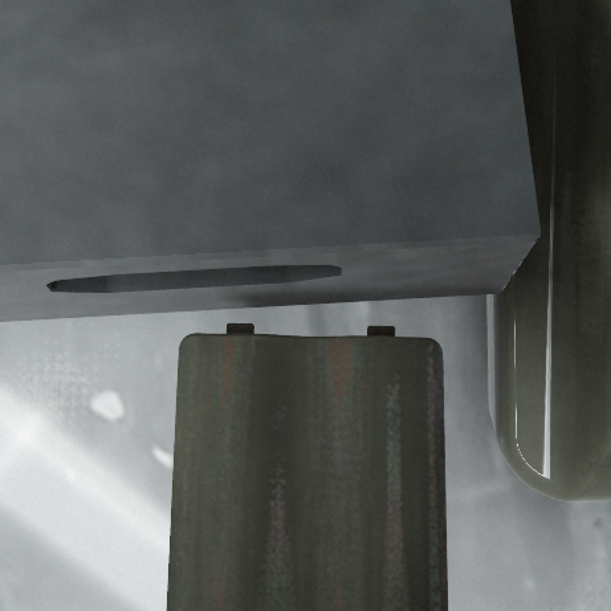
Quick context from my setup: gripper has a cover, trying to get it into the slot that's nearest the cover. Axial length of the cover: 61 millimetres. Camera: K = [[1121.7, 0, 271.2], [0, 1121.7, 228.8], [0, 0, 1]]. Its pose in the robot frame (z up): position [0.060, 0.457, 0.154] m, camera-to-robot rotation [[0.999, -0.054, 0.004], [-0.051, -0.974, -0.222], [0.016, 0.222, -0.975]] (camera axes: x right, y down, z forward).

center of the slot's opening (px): (194, 279)
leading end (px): (310, 323)
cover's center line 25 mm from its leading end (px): (307, 603)
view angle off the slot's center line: 74.6°
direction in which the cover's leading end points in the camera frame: [0.02, -0.96, 0.28]
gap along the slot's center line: 4.5 mm
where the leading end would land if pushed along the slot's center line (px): (307, 276)
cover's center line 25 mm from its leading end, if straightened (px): (328, 603)

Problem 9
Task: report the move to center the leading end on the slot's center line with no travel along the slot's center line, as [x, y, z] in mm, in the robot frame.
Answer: [-10.7, 0.7, 1.1]

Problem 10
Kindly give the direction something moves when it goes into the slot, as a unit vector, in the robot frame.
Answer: [0.00, 0.86, -0.51]

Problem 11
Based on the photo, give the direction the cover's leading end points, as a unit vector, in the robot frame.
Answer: [0.08, 0.87, -0.49]

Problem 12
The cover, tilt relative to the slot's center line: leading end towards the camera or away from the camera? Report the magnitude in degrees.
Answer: towards, 1.3°

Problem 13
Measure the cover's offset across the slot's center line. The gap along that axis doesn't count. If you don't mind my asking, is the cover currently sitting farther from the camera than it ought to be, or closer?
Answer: farther

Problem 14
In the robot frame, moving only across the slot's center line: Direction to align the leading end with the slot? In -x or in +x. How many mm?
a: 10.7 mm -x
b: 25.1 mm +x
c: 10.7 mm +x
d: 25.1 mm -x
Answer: a
